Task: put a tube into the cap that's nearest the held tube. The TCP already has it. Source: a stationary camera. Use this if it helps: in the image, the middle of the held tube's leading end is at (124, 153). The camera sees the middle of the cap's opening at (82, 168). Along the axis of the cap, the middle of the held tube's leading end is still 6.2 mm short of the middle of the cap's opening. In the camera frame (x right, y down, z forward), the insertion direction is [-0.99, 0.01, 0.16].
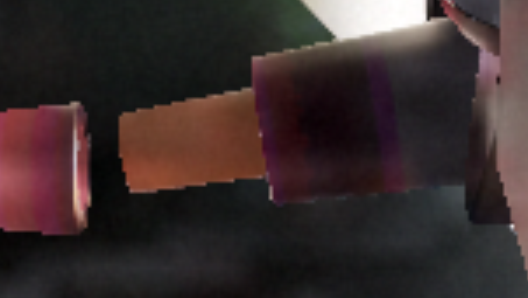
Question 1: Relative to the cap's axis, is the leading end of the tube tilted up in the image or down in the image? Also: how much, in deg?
9° down
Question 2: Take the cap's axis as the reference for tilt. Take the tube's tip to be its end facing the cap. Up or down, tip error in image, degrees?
Down 9°
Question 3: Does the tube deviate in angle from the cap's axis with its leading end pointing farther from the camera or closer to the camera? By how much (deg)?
1° farther
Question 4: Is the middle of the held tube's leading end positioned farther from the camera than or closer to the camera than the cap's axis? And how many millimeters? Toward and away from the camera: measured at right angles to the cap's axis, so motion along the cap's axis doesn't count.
Unclear from this view: somewhere between 11.0 mm closer and 5.0 mm farther. A closer look or another angle would help.
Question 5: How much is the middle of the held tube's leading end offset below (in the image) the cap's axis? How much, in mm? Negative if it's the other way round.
-2.1
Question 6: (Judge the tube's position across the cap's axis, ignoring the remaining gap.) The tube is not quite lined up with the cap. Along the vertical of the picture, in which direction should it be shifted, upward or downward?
Downward
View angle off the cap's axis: 82°
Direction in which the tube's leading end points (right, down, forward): [-0.97, 0.16, 0.17]
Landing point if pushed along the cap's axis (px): (80, 153)
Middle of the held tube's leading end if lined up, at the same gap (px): (125, 168)
